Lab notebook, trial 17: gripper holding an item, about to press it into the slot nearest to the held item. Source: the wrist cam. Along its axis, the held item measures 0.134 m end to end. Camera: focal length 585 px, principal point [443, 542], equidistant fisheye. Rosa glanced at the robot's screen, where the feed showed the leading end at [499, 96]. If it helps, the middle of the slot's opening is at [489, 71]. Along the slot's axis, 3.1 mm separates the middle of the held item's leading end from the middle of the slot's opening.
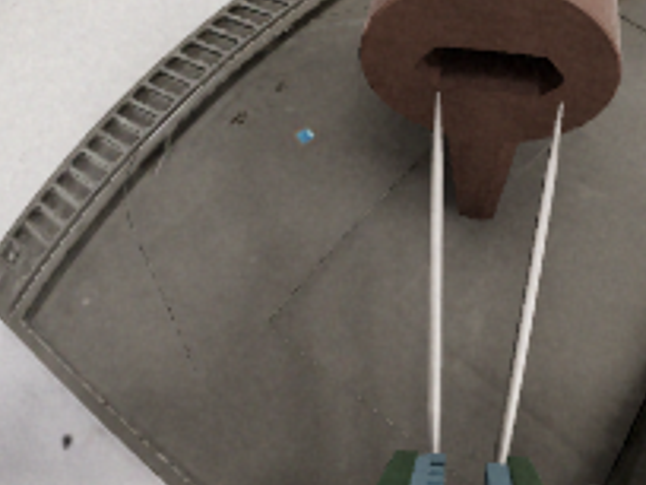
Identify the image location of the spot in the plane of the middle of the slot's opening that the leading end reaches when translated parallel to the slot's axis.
[501, 83]

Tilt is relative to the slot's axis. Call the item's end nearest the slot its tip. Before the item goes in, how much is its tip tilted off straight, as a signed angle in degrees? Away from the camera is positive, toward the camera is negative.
-16°

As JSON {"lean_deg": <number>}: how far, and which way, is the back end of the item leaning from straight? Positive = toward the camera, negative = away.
{"lean_deg": -16}

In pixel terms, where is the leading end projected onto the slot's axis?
[488, 85]

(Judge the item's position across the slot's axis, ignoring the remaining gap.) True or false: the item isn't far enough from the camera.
False

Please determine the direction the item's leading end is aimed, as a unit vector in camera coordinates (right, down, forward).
[0.09, -0.95, -0.31]
